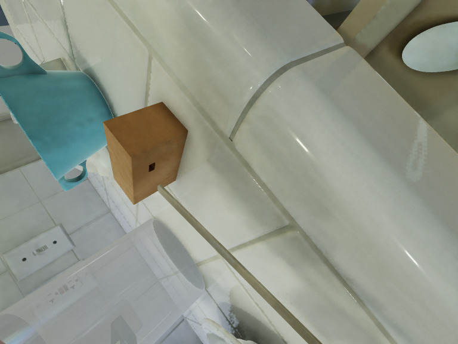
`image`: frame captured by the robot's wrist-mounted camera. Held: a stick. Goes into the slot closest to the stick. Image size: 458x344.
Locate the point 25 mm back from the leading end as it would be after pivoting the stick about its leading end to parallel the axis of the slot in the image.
(189, 226)
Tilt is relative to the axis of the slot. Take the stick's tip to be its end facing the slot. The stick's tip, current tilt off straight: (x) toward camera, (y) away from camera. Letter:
y
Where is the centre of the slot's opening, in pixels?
(151, 167)
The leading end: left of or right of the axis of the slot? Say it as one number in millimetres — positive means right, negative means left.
-3.7
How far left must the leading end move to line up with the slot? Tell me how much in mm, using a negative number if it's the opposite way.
-3.7
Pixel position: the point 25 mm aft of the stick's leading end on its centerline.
(192, 220)
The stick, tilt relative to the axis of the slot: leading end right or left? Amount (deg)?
6° left
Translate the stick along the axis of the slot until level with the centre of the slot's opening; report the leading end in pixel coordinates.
(138, 161)
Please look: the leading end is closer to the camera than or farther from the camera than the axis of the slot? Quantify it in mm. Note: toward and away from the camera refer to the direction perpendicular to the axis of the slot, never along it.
15.2 mm closer
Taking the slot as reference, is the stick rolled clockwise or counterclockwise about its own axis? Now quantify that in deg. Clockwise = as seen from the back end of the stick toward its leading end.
Hard to tell from this view: probably between 15° clockwise and 26° counterclockwise. A closer look or another angle would help.
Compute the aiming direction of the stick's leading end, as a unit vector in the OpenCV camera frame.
[-0.72, -0.58, 0.38]
